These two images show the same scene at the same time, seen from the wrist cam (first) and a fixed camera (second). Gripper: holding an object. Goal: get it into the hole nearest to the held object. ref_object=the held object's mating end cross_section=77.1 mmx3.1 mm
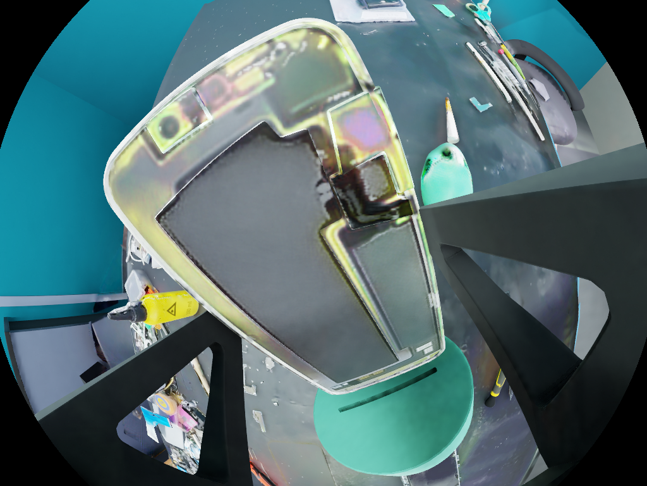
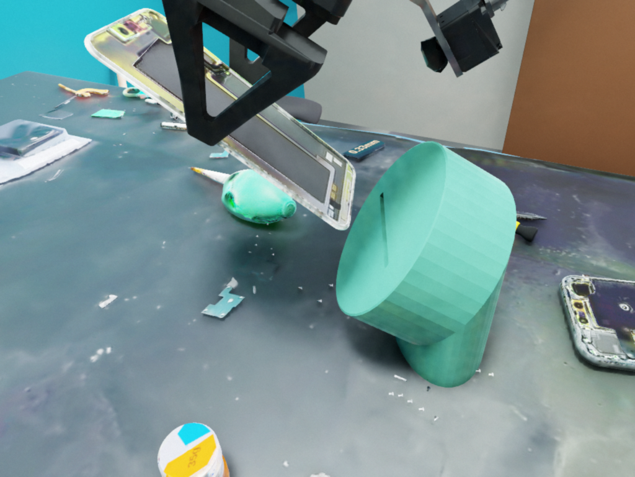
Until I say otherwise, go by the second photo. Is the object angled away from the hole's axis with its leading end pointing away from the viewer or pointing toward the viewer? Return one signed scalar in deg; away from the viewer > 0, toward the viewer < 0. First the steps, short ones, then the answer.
If it were straight, the object would be seen about 73° from end-on
It's seen about 71° from end-on
Its back end leans 73 - 71 = 2° toward the viewer, so its leading end points away from the viewer
Answer: +2
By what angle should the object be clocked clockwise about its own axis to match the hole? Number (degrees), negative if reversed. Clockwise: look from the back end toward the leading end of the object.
-2
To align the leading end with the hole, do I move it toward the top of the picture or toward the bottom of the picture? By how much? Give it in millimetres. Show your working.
Leading end at (353, 199), hole at (383, 226)
Gap along the axis ≈ 24.8 mm
Pushed straight in, it lands at (385, 216)
Its miss has a component of 9.8 px toward the top of the picture
Scale that way ≈ 1.54 px/mm
Offset = 9.8 / 1.54 = 6.4 mm
Answer: 6.4 mm down
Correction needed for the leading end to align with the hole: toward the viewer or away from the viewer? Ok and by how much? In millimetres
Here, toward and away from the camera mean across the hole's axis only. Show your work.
The second photo: leading end at (353, 199), hole at (383, 226)
The first photo: leading end at (388, 377), hole at (386, 392)
Let g be the gap along the axis, d the offset away from the second photo's camera, and s the offset downward in the second photo
s ≈ -6.3 mm
In the second photo it looks 25.4 mm out along the axis: 0.93 g + 0.37 d = 25.4
In the first photo it looks 7.3 mm across the axis (right is positive): 0.99 d - 0.17 s = 7.3
Solving: g = 24.8 mm, d = 6.3 mm
Answer: 6.3 mm toward
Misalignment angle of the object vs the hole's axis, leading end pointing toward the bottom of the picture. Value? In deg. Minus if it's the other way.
+9
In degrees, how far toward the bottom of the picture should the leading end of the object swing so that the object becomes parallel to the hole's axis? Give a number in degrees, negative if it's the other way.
-9
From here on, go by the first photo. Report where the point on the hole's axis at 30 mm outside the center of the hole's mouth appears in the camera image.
(372, 377)
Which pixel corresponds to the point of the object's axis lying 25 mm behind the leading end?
(379, 365)
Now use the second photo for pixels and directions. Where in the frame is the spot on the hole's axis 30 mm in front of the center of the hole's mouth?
(344, 205)
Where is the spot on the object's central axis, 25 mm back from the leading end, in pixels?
(323, 176)
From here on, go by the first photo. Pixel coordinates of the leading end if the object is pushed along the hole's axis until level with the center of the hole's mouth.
(398, 390)
